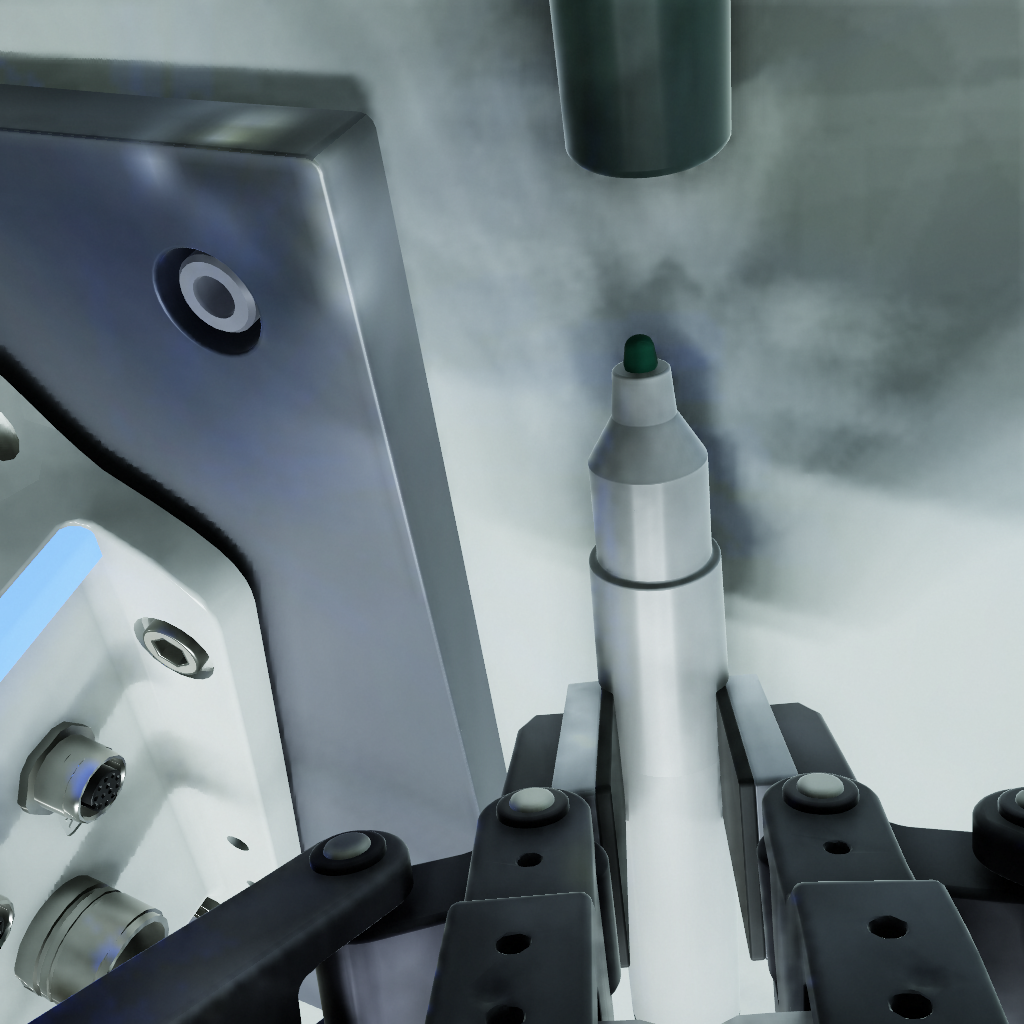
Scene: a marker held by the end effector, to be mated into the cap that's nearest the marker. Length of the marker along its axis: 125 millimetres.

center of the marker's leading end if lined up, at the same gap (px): (658, 334)
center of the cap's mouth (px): (647, 141)
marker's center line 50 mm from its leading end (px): (662, 676)
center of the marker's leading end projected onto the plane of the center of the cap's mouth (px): (624, 143)
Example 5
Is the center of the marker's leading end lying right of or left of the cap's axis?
left
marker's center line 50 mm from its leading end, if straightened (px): (658, 616)
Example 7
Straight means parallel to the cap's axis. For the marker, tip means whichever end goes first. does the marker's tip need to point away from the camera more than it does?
no
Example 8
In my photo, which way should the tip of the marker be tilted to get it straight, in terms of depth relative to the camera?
Toward the camera
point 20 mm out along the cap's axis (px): (657, 305)
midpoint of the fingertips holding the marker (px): (669, 743)
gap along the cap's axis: 24.0 mm
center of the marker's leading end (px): (638, 335)
